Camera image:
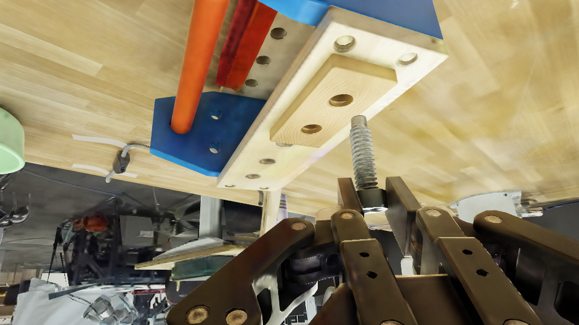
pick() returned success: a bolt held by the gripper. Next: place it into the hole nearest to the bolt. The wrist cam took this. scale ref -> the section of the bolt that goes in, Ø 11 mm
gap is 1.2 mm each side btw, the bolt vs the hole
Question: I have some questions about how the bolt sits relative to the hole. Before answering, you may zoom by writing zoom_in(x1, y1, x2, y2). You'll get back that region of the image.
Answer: zoom_in(310, 60, 440, 190)
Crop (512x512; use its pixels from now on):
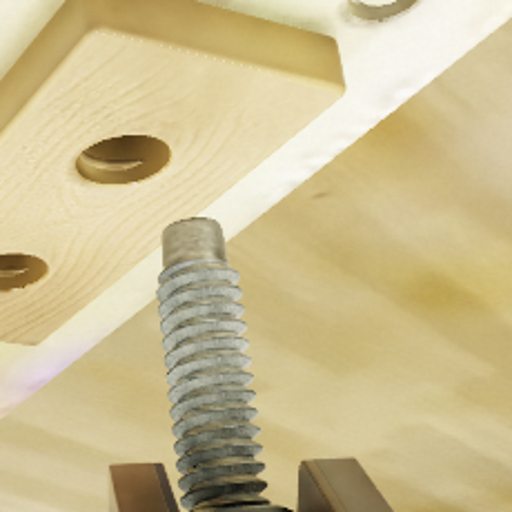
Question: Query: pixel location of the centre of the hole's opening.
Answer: [123, 161]
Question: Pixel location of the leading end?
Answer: [191, 228]
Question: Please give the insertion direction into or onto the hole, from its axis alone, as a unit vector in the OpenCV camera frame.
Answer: [-0.06, -0.93, 0.36]
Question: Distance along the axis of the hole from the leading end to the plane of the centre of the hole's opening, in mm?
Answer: 12 mm
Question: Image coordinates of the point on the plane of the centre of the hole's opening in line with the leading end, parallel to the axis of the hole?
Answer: [179, 151]
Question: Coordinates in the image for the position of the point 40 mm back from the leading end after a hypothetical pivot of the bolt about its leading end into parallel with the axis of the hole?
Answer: [231, 504]
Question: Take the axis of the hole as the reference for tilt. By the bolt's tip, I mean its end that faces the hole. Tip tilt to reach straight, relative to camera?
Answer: 3.3° away from the camera.
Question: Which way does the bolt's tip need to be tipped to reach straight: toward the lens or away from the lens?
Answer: Away from the lens, by 3.3°.
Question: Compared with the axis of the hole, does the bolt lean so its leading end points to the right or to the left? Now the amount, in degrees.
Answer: Right, 1.1°
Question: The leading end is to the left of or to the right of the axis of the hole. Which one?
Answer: Right
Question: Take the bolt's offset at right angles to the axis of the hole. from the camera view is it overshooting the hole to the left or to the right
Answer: to the right
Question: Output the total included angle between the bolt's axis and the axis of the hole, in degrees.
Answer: 3.5°
